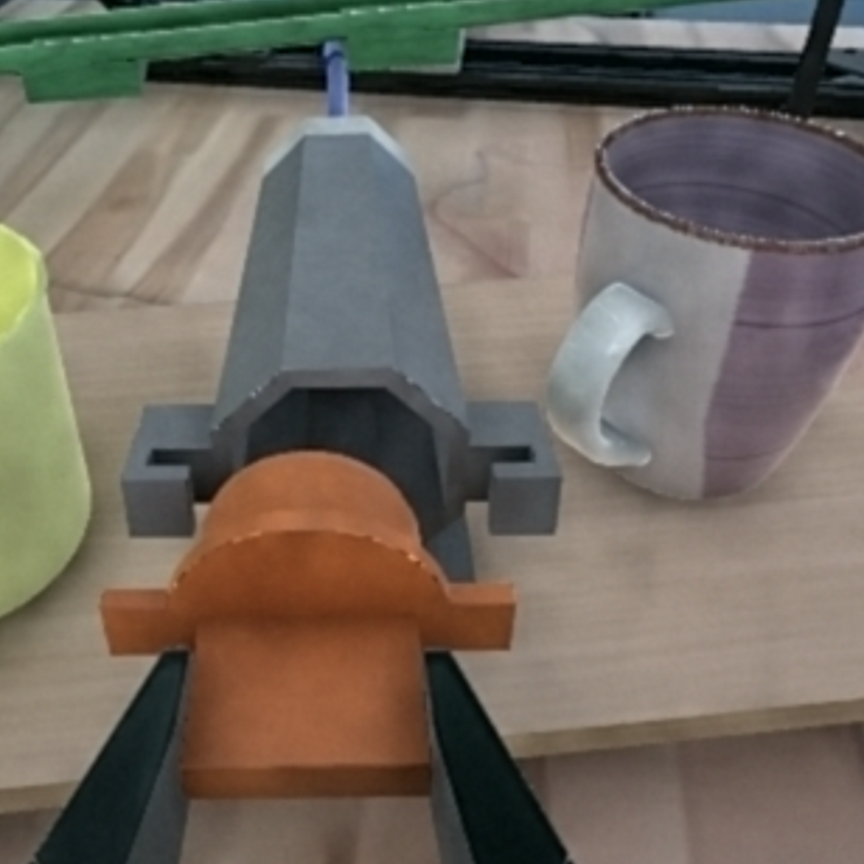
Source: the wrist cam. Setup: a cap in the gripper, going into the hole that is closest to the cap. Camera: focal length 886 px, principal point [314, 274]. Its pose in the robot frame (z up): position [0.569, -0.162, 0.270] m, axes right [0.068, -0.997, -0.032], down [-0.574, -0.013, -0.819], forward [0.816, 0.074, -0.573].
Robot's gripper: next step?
Swing the cap's rear end 4 degrees toward the camera, pivoting on its leading end. Shift the cap 5.5 mm right and 3.0 mm toward the camera. Then guide it straight in.
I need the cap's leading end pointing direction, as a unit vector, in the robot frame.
[1.00, 0.07, -0.07]
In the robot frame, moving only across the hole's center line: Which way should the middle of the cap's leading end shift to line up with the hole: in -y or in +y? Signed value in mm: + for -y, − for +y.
5.6
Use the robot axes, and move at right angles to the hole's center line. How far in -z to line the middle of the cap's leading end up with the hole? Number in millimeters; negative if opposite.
-2.8
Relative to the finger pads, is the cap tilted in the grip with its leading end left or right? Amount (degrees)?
0 degrees
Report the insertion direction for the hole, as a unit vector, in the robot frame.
[0.99, 0.05, -0.14]
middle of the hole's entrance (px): [340, 475]
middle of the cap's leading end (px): [309, 525]
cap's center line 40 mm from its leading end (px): [306, 740]
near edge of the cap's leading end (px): [310, 448]
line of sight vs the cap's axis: 47 degrees
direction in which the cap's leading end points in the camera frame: [0.01, -0.52, 0.86]
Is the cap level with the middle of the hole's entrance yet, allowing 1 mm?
no
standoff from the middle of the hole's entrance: 10.1 mm
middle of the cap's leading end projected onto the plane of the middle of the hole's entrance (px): [311, 487]
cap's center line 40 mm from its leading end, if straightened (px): [301, 727]
